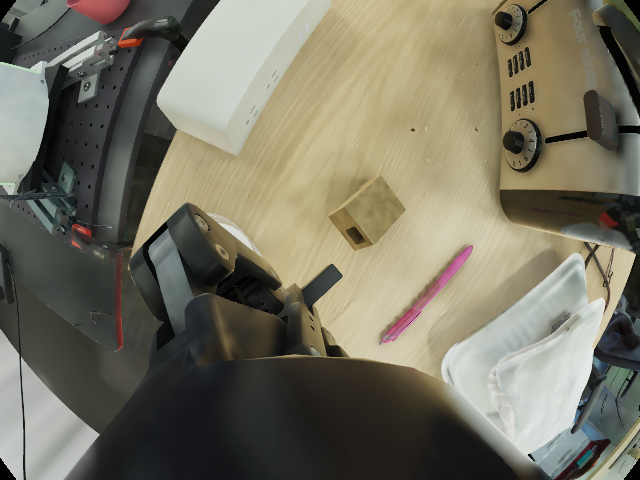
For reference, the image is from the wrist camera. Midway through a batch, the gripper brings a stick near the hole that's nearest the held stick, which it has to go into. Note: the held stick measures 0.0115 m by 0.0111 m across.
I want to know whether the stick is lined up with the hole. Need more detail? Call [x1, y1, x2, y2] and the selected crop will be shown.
[260, 200, 380, 320]
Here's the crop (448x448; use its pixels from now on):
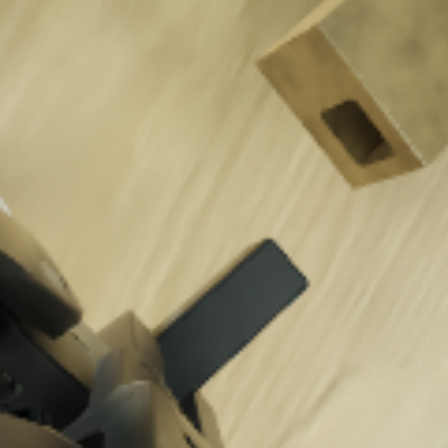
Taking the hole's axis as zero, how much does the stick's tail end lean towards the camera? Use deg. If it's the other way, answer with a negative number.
-5.4
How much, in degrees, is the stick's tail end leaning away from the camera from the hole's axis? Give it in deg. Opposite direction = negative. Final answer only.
5.4
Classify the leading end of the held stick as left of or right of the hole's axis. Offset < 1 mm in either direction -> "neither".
right
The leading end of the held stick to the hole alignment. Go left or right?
left
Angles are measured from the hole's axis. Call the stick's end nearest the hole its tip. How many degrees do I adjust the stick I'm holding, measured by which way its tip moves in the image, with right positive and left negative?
-2.5°
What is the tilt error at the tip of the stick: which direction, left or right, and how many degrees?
Right, 2.5°
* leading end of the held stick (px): [282, 262]
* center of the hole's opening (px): [356, 133]
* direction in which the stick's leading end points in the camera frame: [0.71, -0.60, 0.35]
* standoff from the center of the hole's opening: 29.6 mm
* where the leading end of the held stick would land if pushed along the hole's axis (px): [382, 159]
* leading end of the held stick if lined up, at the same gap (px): [254, 235]
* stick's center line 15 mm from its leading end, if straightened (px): [224, 320]
